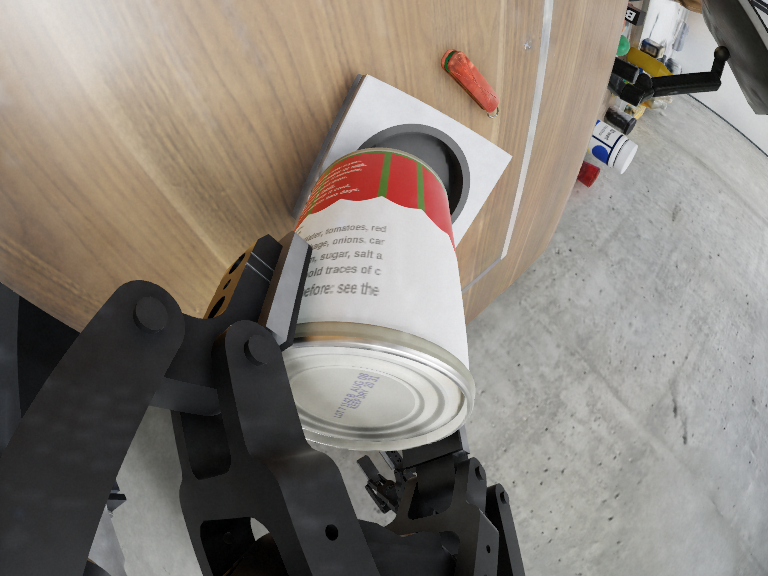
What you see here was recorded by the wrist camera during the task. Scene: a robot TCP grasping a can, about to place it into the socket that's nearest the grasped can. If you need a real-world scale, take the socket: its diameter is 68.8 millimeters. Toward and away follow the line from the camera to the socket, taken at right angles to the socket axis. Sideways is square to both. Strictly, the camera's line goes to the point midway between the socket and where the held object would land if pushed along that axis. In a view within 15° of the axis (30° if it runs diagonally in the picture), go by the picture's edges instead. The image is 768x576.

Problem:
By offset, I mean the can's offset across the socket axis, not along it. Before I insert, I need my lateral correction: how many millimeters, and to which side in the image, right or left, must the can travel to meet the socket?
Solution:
19.8 mm, right

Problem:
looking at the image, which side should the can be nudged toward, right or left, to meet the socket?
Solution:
right

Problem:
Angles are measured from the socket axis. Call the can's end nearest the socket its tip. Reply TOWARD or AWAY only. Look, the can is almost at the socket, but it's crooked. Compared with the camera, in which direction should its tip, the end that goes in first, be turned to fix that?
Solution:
AWAY

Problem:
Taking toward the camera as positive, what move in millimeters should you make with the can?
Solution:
-12.2 mm

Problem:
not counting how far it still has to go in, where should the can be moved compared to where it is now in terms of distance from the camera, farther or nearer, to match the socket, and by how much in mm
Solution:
farther, 12.2 mm

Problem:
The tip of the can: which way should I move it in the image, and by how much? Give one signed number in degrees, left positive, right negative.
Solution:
15.2°

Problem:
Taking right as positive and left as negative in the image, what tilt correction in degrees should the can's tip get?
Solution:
-15.2°
